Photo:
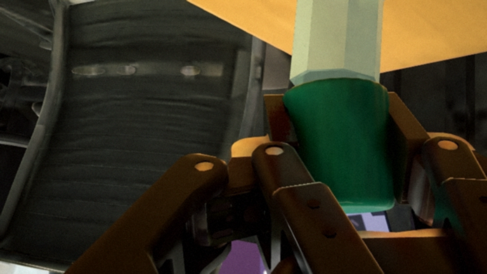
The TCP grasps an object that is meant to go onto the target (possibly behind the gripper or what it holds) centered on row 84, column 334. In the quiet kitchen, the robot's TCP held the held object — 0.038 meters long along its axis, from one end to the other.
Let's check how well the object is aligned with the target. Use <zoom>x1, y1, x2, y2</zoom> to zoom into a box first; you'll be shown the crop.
<zoom>240, 30, 460, 250</zoom>
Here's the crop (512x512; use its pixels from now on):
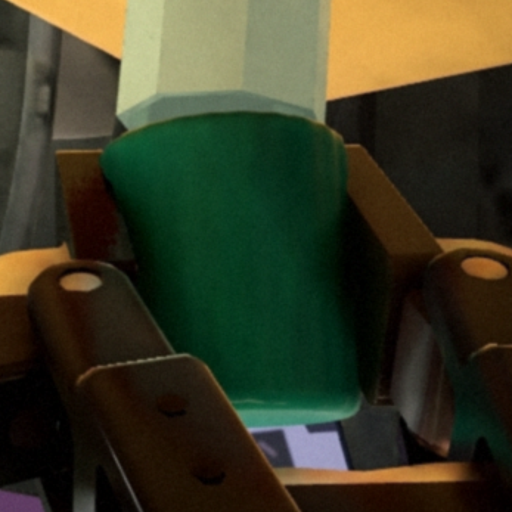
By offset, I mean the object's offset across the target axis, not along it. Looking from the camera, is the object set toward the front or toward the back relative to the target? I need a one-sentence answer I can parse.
It is set toward the back.
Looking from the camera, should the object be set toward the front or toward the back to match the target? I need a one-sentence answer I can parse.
It should be set toward the front.
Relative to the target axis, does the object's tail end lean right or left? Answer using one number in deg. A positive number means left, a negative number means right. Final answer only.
-6
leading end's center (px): (219, 149)
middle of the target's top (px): (219, 127)
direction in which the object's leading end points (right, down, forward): [-0.01, -0.97, 0.23]
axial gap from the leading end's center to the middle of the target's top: 2 mm
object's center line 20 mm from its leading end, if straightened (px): (210, 286)
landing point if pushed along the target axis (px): (220, 133)
